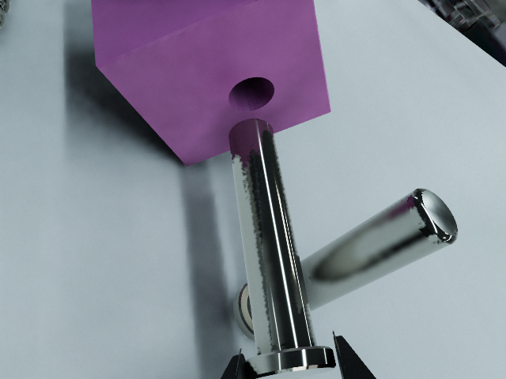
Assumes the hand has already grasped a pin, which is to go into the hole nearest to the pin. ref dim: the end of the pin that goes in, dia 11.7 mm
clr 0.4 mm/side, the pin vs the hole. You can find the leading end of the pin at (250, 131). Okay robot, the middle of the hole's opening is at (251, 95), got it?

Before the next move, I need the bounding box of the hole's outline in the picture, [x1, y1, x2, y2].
[228, 77, 274, 111]
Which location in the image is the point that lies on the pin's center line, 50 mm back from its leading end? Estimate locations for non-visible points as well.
(283, 328)
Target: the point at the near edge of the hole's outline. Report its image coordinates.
(246, 78)
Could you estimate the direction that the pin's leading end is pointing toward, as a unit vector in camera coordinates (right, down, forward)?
[-0.13, -0.85, 0.51]
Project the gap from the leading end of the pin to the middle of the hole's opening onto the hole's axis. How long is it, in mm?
8 mm
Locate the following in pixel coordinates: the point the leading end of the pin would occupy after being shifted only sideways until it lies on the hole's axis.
(259, 118)
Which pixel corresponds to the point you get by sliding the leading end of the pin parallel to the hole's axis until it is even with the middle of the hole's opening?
(243, 108)
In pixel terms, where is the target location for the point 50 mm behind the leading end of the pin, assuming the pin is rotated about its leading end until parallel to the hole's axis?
(310, 324)
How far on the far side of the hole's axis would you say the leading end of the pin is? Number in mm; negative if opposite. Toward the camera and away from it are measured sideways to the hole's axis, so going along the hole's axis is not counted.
+4
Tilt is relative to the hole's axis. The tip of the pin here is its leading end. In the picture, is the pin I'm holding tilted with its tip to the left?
No
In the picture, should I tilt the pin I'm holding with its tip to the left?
Yes
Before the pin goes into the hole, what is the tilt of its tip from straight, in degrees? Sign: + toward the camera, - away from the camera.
-3°
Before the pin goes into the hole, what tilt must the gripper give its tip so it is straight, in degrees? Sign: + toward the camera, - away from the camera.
+3°
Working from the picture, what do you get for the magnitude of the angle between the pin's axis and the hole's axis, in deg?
6°
